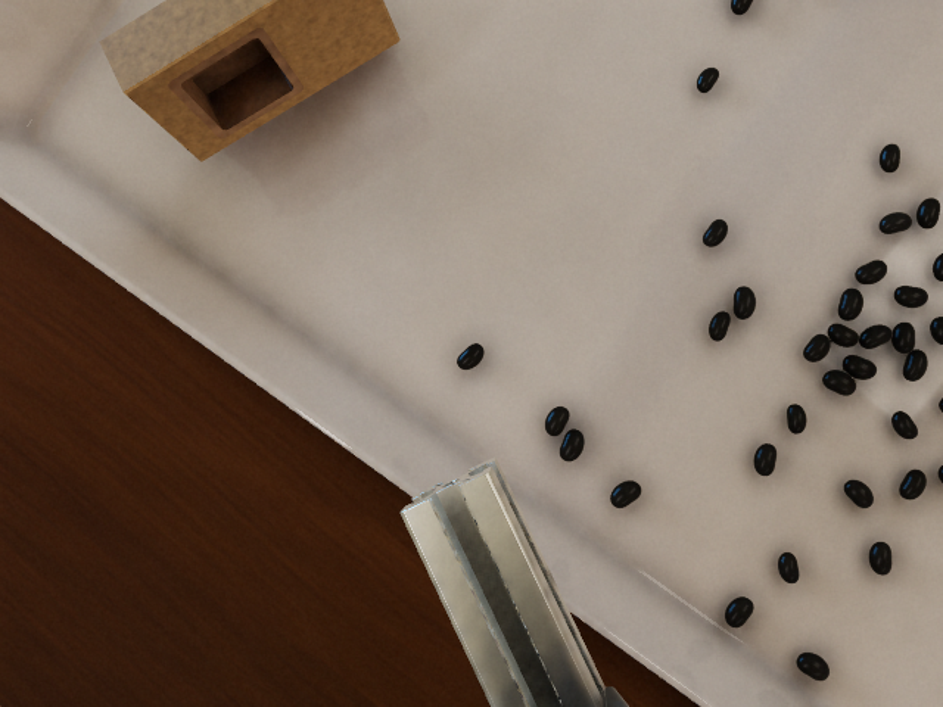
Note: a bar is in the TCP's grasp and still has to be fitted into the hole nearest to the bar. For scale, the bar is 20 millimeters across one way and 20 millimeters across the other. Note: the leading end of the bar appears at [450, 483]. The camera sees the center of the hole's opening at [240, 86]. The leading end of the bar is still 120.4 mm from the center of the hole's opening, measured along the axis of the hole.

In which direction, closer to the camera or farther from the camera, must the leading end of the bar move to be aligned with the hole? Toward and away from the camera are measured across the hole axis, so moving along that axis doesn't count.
farther
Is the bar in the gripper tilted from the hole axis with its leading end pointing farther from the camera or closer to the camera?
closer
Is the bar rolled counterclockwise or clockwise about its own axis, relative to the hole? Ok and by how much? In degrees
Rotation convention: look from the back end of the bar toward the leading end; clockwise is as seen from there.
2° counterclockwise
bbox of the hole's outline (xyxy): [178, 36, 295, 131]
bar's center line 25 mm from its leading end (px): [501, 591]
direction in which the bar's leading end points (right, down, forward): [-0.43, -0.90, 0.03]
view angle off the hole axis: 49°
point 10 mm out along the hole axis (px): [254, 114]
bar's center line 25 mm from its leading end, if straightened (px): [508, 593]
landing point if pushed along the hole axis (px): [230, 67]
